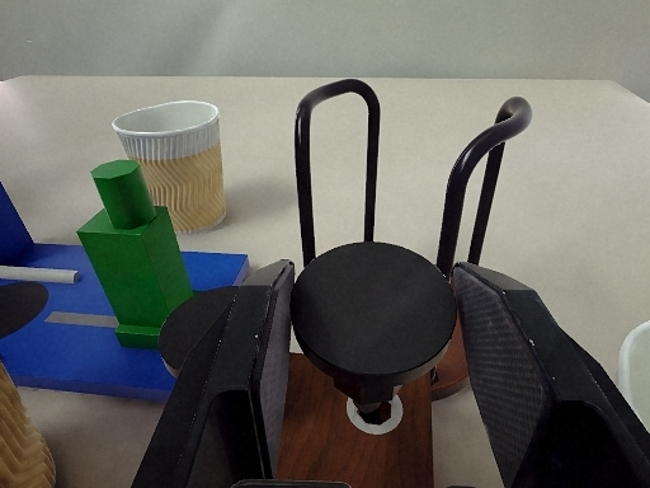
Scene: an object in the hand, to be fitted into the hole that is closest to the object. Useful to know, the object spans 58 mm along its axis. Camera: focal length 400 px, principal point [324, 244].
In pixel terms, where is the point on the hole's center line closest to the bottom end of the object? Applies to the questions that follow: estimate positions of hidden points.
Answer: [375, 395]
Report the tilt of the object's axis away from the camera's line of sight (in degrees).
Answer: 24
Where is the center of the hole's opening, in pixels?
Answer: [374, 407]
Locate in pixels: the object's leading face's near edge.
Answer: [365, 414]
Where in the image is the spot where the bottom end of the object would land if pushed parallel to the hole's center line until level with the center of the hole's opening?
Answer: [366, 413]
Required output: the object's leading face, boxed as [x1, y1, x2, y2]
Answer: [354, 390, 378, 414]
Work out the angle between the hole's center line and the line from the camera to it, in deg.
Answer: 33
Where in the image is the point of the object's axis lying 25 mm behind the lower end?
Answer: [368, 366]
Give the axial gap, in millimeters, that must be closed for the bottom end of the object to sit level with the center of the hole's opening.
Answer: 6.9 mm
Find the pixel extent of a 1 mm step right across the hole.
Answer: 2.8
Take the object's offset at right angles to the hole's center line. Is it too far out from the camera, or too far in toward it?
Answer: Too far in toward the camera, 2.8 mm.
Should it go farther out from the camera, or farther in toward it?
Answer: Farther out from the camera, 2.8 mm.
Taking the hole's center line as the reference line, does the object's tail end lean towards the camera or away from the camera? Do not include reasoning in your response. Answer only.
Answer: Towards
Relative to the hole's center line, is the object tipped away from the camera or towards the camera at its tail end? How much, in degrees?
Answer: 10 degrees towards
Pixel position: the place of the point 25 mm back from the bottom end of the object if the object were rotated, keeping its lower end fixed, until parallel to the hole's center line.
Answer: [368, 353]
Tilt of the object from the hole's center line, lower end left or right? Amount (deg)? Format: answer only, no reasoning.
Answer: 1 degree left
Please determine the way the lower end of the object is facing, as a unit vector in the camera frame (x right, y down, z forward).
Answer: [0.05, 0.71, 0.70]
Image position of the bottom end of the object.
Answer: [366, 402]
